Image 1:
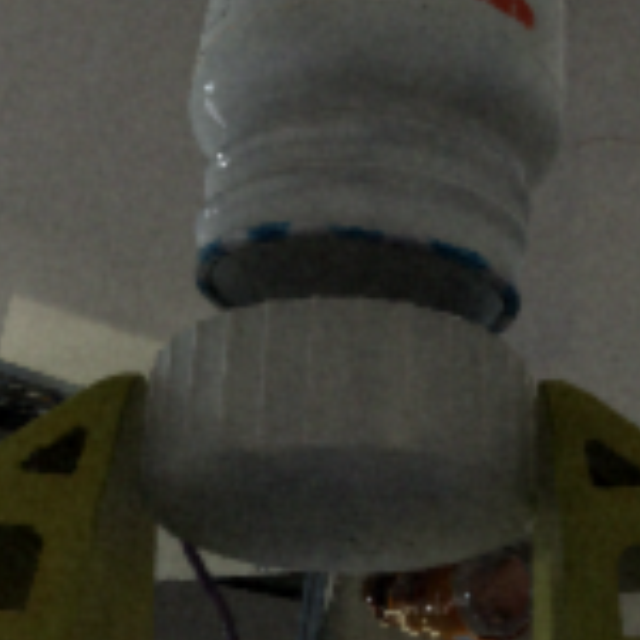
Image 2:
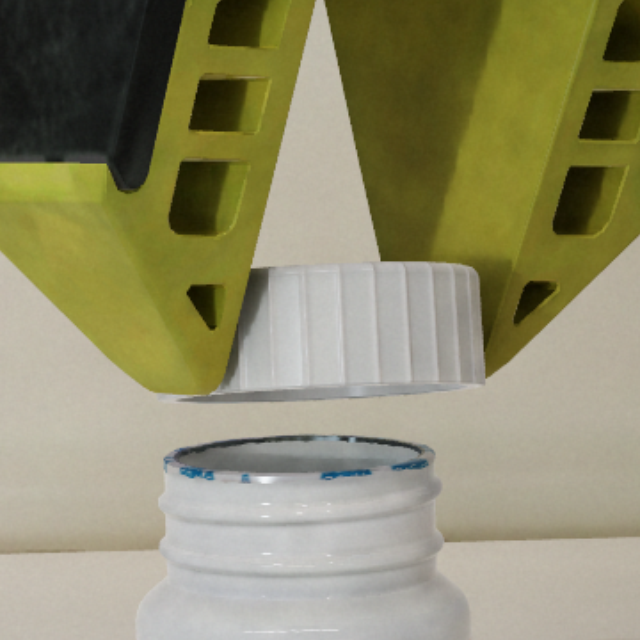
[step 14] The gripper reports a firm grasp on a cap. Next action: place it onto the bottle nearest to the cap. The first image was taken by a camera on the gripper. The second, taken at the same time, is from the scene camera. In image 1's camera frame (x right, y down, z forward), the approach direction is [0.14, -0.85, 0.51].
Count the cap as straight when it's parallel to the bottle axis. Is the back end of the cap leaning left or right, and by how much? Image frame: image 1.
Right, 5°
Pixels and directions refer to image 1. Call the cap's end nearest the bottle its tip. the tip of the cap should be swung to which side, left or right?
right
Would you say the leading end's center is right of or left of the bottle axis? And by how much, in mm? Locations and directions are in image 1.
0.4 mm left
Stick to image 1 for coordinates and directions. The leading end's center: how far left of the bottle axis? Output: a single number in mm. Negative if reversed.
0.4
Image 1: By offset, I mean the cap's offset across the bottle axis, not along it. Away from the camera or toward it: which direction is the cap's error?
Away from the camera.
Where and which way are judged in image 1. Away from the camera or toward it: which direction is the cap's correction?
Toward the camera.
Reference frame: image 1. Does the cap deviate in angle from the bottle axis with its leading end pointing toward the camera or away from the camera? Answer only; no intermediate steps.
away
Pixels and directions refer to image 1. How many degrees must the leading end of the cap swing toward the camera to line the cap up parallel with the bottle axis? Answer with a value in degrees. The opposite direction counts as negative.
9
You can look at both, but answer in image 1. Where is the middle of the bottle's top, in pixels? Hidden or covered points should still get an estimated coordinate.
[355, 302]
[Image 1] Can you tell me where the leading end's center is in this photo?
[341, 391]
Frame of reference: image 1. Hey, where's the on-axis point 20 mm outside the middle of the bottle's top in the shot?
[333, 482]
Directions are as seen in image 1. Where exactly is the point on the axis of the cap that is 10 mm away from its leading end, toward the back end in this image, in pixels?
[338, 474]
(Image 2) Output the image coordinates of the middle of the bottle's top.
[299, 453]
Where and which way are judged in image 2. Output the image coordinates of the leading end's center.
[321, 393]
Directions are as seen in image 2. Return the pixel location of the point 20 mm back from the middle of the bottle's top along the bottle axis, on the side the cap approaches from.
[295, 300]
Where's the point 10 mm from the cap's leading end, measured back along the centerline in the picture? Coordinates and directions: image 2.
[317, 316]
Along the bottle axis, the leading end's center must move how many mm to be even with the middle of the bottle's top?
8.4 mm
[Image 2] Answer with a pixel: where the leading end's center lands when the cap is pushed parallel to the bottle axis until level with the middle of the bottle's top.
[322, 458]
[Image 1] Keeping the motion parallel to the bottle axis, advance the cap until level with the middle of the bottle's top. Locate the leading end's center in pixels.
[350, 320]
